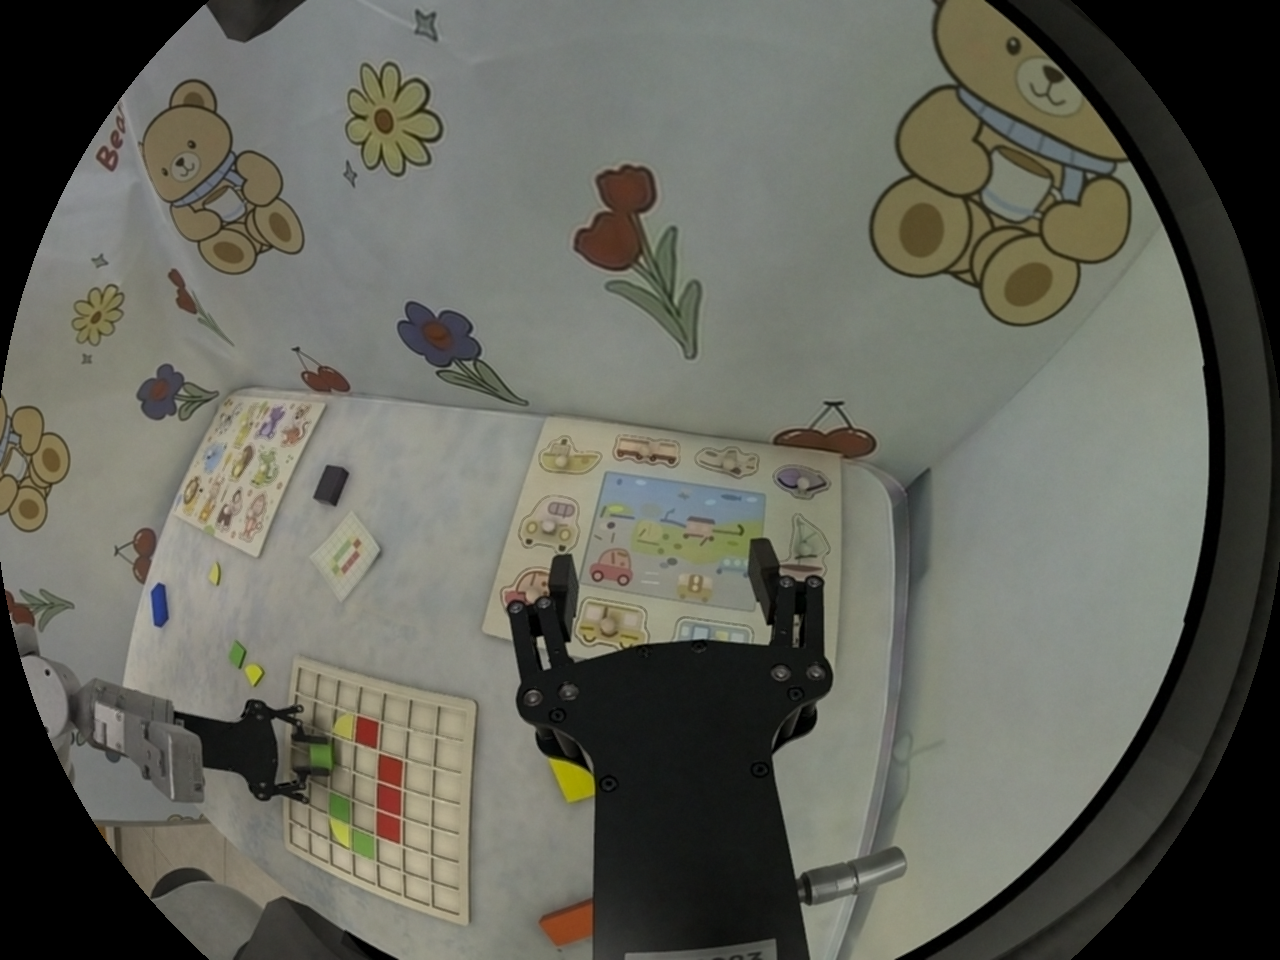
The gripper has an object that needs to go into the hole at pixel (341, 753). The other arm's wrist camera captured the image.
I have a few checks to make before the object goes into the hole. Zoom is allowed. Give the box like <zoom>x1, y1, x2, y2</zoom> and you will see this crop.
<zoom>280, 690, 380, 790</zoom>
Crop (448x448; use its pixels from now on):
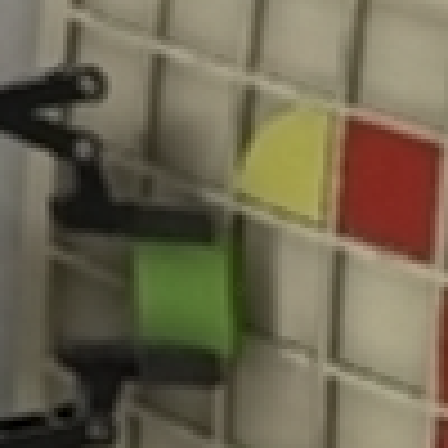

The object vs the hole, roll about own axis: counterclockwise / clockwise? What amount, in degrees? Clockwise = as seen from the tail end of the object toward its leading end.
11° counterclockwise

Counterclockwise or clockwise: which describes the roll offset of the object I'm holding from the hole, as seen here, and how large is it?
Counterclockwise, 11°.

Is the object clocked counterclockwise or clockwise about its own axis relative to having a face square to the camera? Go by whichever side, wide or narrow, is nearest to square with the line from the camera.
clockwise

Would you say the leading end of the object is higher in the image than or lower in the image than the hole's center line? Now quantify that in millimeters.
0.4 mm lower

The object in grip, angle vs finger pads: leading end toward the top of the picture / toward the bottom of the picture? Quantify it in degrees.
Hard to tell from this view: probably between 19° up and 44° down. A closer look or another angle would help.

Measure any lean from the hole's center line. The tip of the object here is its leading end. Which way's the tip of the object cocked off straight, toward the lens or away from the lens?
Away

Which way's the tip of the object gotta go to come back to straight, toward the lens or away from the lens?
Toward

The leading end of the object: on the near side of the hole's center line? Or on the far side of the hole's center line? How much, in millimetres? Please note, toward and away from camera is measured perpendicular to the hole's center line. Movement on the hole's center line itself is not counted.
14.3 mm to the far side

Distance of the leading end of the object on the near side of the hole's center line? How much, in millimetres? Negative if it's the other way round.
-14.3

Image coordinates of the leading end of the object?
[191, 290]

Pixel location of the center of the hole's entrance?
[274, 283]

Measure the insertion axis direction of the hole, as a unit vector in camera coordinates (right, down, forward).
[0.06, 0.45, 0.89]

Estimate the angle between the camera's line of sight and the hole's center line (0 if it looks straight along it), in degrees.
41

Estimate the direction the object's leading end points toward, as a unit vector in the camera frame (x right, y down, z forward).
[-0.04, 0.49, 0.87]

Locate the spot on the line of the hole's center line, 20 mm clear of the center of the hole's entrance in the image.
[215, 287]

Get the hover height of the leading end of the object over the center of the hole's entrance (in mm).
12.6

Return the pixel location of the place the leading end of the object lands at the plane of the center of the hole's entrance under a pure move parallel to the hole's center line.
[228, 288]

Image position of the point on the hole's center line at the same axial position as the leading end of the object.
[237, 286]

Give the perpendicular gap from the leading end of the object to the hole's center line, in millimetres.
14.3
